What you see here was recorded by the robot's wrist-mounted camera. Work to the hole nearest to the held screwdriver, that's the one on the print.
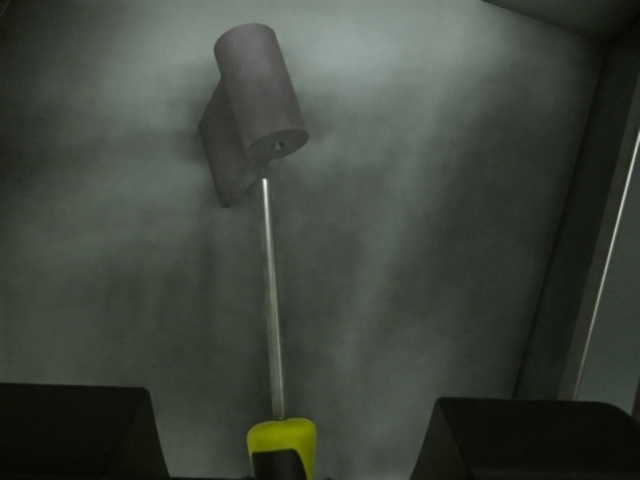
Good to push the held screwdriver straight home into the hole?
Not yet. Tilt the held screwdriver's back end 12 deg right and 4 deg farther from the camera, pivoting on its leading end. Shift the held screwdriver 8 mm right and 7 mm closer to the camera. Then slide it straight in.
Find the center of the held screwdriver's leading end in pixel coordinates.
(264, 179)
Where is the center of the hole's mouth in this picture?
(277, 145)
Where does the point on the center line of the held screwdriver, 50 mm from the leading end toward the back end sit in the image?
(275, 325)
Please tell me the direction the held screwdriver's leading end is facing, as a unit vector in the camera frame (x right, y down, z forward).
[-0.10, -0.96, 0.28]
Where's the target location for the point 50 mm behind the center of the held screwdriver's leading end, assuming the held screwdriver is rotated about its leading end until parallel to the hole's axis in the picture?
(307, 319)
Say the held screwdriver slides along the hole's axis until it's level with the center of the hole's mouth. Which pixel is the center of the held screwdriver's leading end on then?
(258, 160)
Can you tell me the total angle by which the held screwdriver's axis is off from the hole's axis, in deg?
12 deg
